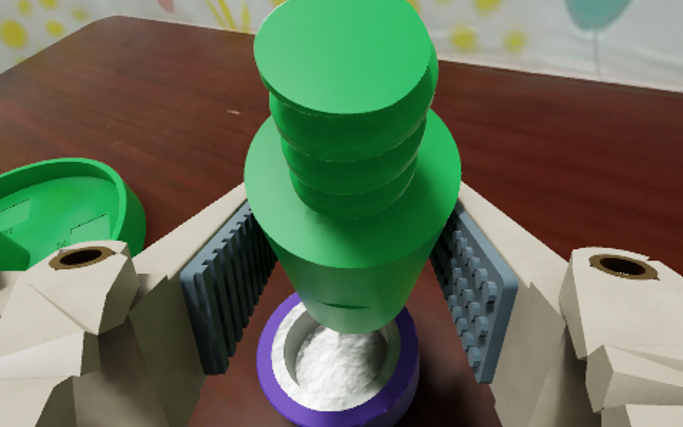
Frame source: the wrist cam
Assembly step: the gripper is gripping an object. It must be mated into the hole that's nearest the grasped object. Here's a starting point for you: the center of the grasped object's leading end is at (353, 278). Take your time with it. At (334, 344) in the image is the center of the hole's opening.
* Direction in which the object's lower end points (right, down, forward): [0.04, 0.30, 0.95]
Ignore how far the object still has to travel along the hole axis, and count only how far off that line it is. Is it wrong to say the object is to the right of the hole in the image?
No
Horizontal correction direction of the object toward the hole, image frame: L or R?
L
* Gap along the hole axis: 2.60 cm
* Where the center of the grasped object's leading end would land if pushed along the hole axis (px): (363, 312)
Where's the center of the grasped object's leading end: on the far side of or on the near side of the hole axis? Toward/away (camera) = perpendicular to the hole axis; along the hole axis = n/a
Far side
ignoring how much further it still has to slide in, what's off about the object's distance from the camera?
it's too far
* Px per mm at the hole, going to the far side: 2.2
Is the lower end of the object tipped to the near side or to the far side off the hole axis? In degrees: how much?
18 deg to the far side
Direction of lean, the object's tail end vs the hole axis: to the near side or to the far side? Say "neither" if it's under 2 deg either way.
Near side
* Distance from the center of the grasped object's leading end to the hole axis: 1.86 cm
